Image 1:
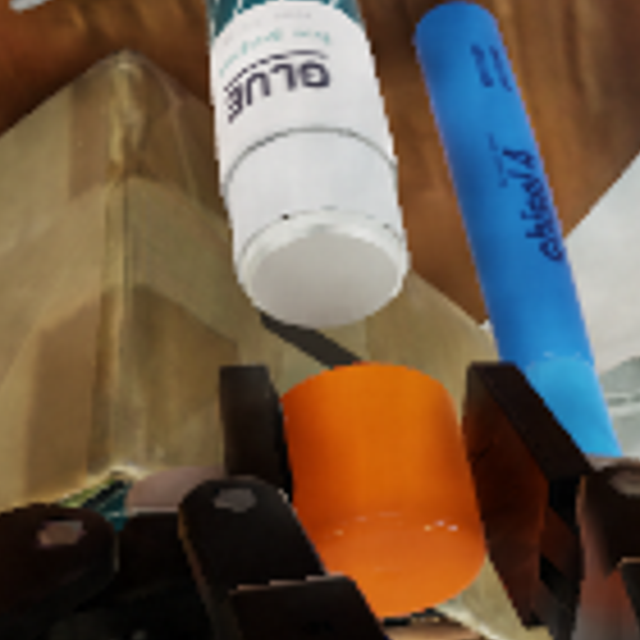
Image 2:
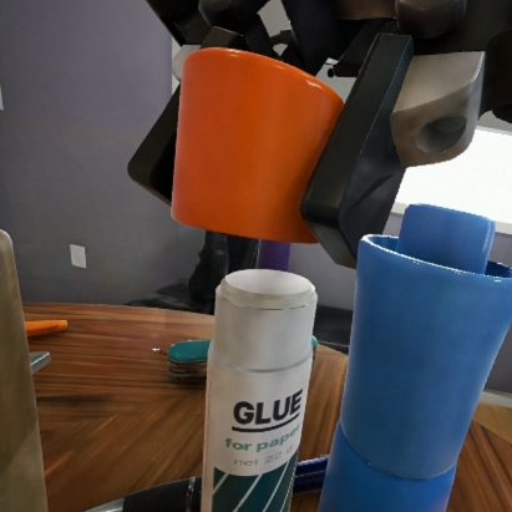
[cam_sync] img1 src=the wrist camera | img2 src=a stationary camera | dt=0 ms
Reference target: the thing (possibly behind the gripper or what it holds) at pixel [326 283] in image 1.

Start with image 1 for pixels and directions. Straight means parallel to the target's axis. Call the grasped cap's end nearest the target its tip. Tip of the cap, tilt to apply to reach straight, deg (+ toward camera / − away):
4°
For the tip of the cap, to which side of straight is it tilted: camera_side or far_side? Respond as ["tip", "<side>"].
["tip", "far_side"]
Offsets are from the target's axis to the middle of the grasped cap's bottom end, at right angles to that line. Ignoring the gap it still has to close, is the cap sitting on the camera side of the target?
No
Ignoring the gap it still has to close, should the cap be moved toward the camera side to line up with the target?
Yes
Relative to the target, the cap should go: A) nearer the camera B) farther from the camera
A
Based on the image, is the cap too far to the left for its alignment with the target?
No
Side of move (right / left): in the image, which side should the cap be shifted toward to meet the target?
Left
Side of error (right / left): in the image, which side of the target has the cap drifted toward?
Right
